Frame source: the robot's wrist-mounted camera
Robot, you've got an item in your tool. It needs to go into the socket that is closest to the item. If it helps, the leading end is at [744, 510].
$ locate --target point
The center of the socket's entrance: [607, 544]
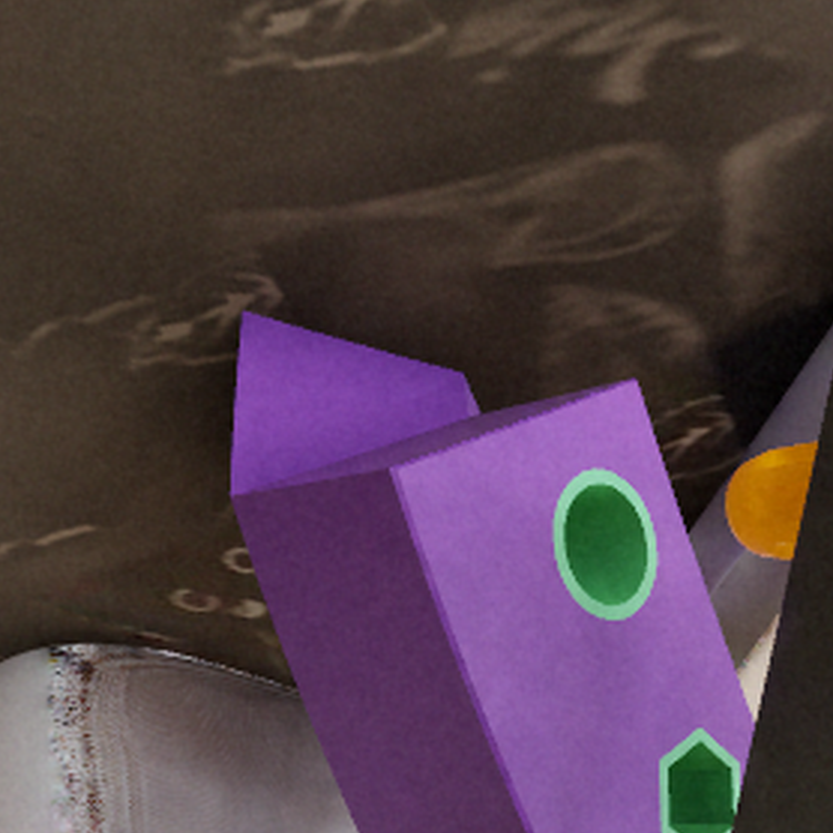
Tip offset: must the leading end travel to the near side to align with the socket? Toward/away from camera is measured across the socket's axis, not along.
no
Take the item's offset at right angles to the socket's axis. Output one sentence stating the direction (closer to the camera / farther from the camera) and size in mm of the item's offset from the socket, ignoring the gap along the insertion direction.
The item is 4.1 mm closer to the camera.
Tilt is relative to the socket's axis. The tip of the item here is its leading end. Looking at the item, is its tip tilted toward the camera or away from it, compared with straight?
away
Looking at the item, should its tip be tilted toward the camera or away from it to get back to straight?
toward
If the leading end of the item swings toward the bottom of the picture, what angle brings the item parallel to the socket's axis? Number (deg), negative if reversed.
1
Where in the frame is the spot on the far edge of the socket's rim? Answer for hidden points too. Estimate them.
[646, 538]
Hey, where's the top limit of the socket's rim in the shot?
[597, 483]
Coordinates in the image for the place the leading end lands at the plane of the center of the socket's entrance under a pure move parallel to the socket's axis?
[586, 535]
